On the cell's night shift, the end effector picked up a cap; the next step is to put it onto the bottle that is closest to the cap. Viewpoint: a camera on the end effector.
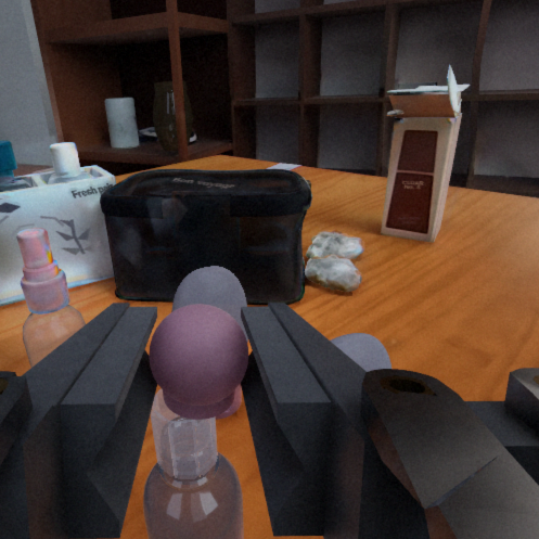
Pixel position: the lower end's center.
x=199, y=393
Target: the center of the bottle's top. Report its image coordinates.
x=182, y=400
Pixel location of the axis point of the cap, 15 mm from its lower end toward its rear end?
x=199, y=347
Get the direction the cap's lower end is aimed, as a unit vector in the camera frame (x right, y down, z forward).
[-0.01, 0.91, 0.41]
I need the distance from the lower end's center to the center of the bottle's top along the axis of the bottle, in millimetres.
4.5
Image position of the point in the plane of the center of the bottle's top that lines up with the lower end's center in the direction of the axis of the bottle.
x=200, y=406
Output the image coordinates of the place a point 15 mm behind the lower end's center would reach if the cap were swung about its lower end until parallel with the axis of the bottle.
x=195, y=347
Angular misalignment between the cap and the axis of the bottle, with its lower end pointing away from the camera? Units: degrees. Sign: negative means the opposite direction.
-0.3
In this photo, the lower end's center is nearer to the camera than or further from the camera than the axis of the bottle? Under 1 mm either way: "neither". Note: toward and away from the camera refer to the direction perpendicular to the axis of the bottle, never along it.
Nearer
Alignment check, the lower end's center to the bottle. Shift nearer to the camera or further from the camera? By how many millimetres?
3.2 mm further
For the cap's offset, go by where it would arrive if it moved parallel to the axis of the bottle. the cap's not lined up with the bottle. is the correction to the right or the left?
to the left
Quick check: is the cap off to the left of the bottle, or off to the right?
It's off to the right.
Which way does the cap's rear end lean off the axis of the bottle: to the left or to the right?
Right
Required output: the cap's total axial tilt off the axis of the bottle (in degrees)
3.8
